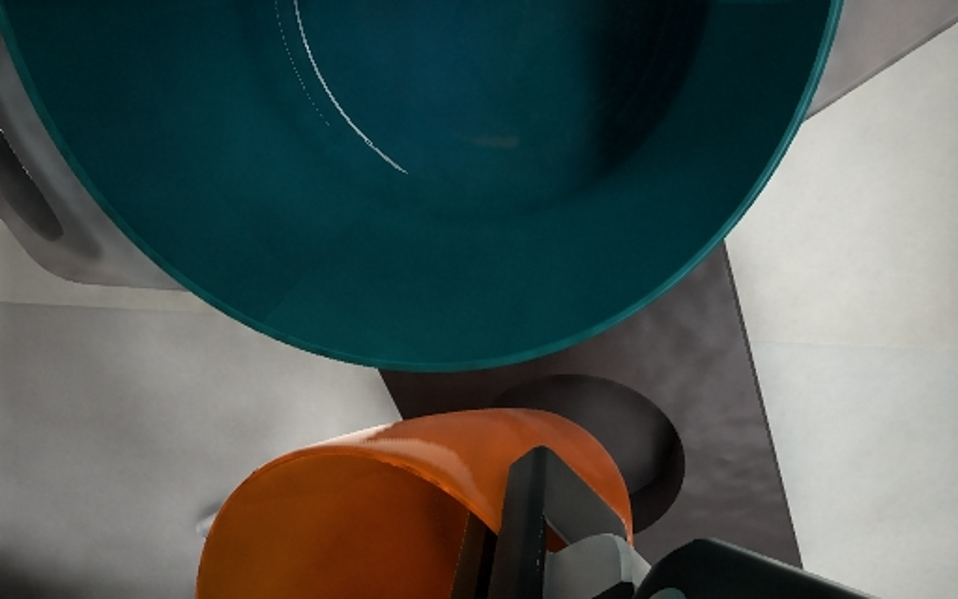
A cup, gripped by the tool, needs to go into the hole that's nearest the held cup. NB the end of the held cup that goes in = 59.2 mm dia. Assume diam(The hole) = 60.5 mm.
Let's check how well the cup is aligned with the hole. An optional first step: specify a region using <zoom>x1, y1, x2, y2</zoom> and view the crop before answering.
<zoom>310, 109, 800, 599</zoom>
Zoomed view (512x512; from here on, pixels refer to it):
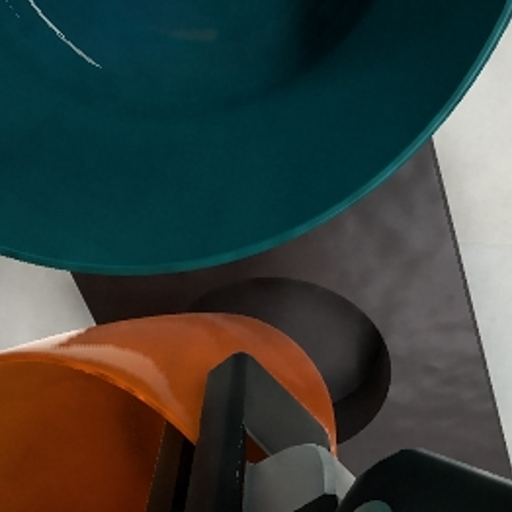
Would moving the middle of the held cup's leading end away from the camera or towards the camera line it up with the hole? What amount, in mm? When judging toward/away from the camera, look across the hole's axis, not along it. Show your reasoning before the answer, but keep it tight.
Leading end at x=236, y=410, hole at x=273, y=372
Gap along the axis ≈ 11.0 mm
Pushed straight in, it lands at x=239, y=381
Its miss has a component of 11.9 px away from the camera
Scale that way ≈ 2.9 px/mm
Offset = 11.9 / 2.9 = 4.1 mm
Answer: 4.1 mm towards
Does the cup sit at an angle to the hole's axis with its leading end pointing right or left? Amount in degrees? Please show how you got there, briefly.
Leading end at x=236, y=410
30 mm back along its center line: x=187, y=460
If it were straight, that would be at x=227, y=508
The difference has a component of 42.4 px left
At about 4.58 px/mm, that's 42.4 / 4.58 = 9.3 mm
Its tail end leans asin(9.3 / 30) = 18° that way, so its leading end points right
Answer: 18° right
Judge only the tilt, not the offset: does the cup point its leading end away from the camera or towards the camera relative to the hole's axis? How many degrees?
19° away
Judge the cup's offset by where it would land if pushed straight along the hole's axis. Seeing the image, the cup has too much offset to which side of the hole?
The left
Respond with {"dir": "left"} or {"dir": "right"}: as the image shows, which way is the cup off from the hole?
{"dir": "left"}
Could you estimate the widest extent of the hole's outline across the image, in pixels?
229
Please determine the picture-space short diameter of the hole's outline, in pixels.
177
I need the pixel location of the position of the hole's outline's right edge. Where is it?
x=390, y=383
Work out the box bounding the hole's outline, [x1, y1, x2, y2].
[162, 277, 391, 456]
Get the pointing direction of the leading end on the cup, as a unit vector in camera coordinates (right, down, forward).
[0.44, -0.09, 0.89]
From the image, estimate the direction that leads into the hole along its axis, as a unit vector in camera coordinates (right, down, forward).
[0.15, -0.44, 0.89]
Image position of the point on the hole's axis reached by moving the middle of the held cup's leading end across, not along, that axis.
x=273, y=401
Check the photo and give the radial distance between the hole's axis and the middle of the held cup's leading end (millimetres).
10.0
